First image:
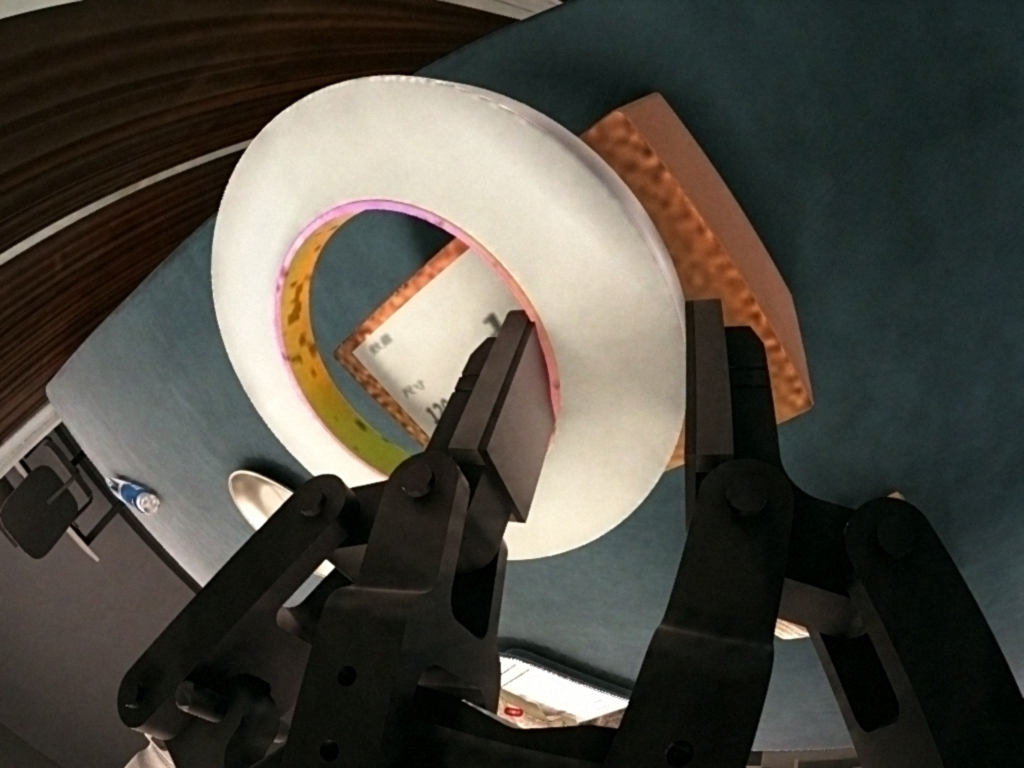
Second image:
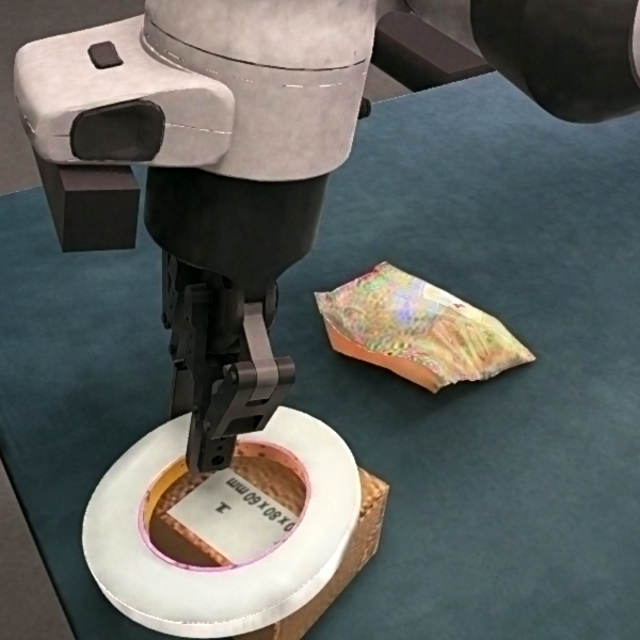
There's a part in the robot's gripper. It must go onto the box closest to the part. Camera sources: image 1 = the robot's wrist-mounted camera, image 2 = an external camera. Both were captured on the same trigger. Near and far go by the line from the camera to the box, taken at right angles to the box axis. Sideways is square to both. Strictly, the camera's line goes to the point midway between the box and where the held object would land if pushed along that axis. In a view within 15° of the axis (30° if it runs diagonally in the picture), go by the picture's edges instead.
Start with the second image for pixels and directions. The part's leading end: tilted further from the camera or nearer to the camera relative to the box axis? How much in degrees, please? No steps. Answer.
nearer, 1 degree
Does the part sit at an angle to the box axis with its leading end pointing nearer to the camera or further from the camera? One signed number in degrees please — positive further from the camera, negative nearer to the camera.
-1
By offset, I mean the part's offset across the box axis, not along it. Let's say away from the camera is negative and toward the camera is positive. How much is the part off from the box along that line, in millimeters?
+26.3 mm
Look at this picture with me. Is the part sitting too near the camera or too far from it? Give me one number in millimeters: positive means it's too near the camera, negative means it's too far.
+26.3 mm
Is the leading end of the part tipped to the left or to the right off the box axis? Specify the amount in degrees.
right, 4 degrees
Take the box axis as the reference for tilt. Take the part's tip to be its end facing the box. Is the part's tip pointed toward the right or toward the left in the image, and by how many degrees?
Toward the right, 4°
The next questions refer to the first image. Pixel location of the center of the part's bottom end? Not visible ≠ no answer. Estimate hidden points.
[428, 352]
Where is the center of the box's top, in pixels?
[543, 380]
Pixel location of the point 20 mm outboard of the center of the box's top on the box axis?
[518, 430]
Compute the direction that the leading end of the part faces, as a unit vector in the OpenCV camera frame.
[0.31, -0.52, 0.79]
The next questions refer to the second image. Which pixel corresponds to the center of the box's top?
[250, 483]
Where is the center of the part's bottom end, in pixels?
[230, 513]
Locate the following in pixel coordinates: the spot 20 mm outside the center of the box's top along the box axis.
[249, 456]
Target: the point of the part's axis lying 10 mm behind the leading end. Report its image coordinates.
[228, 500]
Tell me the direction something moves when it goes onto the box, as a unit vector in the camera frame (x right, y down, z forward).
[-0.08, 0.81, 0.58]
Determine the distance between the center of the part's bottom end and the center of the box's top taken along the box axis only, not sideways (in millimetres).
11.8 mm
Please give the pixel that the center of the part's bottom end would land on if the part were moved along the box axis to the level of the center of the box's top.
[231, 529]
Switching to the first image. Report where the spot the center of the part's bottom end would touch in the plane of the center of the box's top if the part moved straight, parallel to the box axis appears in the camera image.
[448, 329]
